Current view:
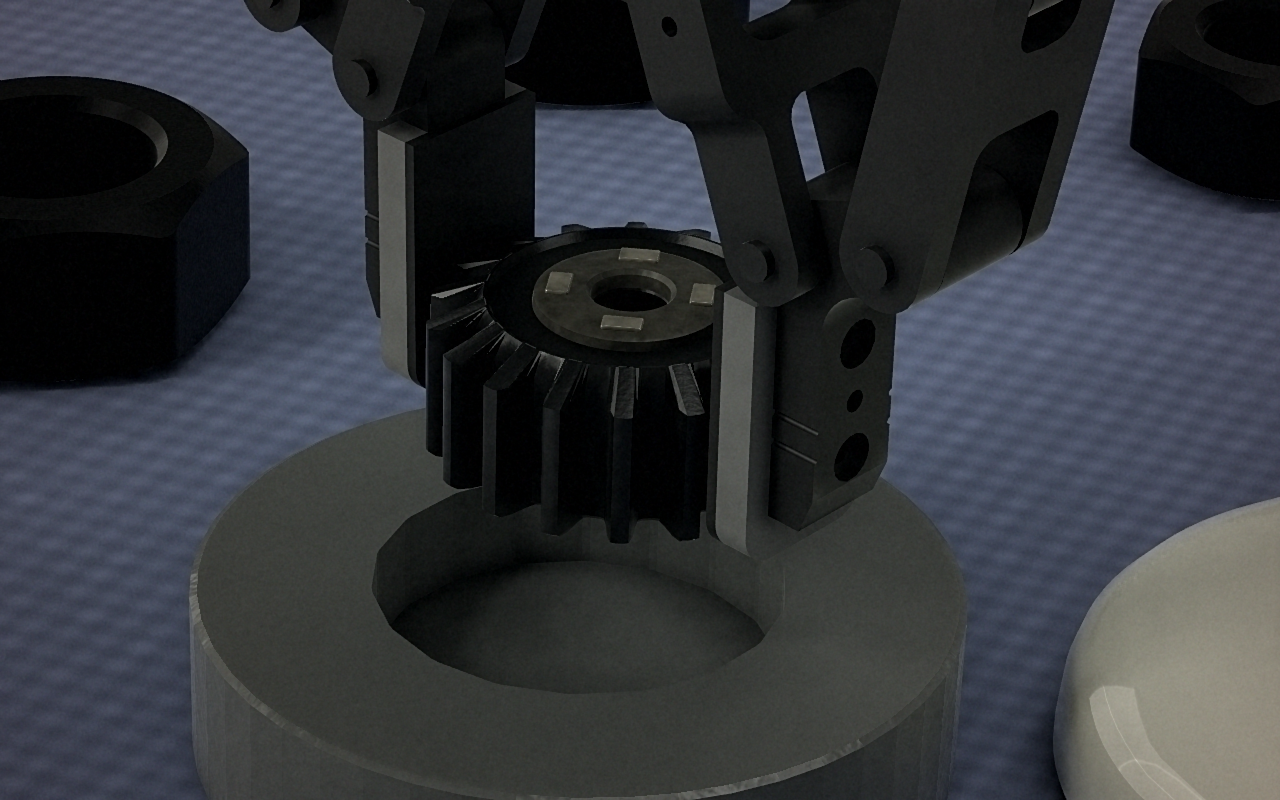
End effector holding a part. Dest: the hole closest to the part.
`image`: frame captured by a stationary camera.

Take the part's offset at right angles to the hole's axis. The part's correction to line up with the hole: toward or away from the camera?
Toward

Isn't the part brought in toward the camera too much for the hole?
No

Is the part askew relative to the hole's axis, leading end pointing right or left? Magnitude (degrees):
0°

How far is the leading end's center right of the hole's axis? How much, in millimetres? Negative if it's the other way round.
5.5

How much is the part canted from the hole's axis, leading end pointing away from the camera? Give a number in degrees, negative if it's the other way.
1

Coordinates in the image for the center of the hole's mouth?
[579, 579]

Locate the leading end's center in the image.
[626, 442]

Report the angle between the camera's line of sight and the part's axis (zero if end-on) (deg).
60°

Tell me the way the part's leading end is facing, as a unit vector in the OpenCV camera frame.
[-0.03, 0.87, 0.50]

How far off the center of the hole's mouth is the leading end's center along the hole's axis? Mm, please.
18.1 mm

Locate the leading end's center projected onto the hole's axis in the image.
[583, 460]

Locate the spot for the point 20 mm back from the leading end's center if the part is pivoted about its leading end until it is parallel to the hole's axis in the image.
[631, 306]

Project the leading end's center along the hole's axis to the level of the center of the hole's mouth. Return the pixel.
[621, 561]
